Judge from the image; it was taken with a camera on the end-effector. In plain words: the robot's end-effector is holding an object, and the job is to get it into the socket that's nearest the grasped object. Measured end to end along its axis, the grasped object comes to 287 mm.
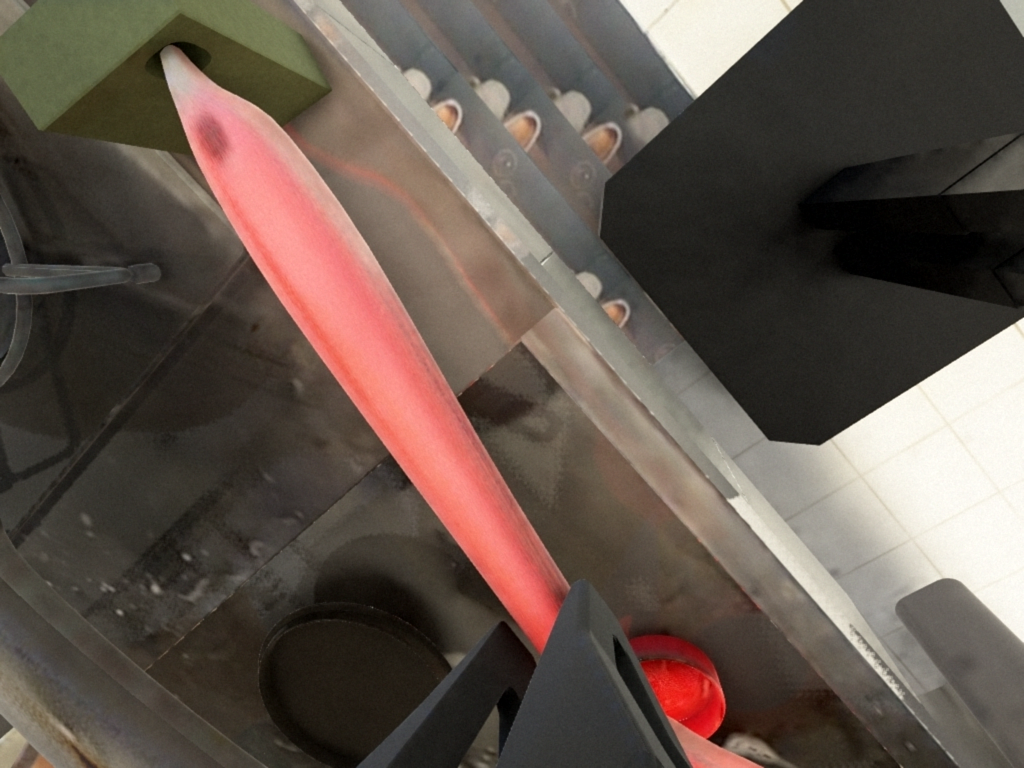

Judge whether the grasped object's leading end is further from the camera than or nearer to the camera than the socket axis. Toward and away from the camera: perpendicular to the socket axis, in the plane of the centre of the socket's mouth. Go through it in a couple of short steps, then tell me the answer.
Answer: Leading end at (170,53), socket at (179,62)
Gap along the axis ≈ 1.2 mm
Pushed straight in, it lands at (167,48)
Its miss has a component of 17.9 px nearer to the camera
Scale that way ≈ 2.74 px/mm
Offset = 17.9 / 2.74 = 6.5 mm
Final answer: nearer
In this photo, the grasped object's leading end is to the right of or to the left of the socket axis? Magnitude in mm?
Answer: 0.6 mm left
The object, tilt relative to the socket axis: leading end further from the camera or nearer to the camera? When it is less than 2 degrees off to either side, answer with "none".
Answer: further
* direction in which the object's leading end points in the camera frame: [-0.55, -0.83, -0.06]
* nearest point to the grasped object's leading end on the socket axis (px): (182,67)
